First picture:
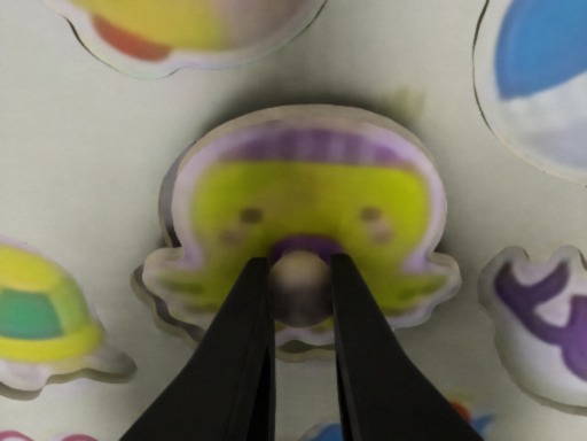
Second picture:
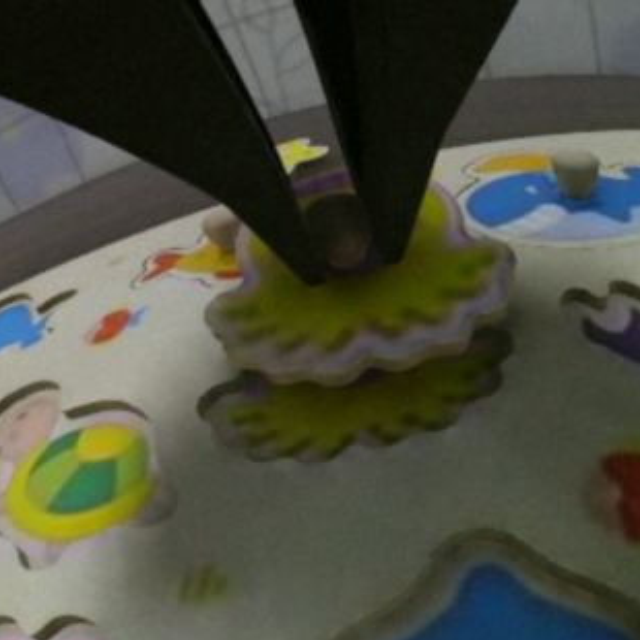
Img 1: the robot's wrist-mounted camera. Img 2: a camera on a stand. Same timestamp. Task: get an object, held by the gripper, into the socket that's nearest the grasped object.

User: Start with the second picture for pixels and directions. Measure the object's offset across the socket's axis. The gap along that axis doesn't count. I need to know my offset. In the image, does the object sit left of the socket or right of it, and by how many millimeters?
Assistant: Right of it, 5.6 mm
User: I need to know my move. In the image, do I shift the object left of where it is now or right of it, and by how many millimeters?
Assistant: Left of it, 5.6 mm
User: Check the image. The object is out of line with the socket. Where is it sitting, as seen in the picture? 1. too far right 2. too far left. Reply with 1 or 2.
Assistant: 1
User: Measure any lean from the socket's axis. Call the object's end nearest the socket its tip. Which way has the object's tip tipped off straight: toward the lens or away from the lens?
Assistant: Away from the lens, by 15°.
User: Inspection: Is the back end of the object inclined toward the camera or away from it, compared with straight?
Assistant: The back end is inclined 15° toward the camera.
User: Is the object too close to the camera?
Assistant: No.
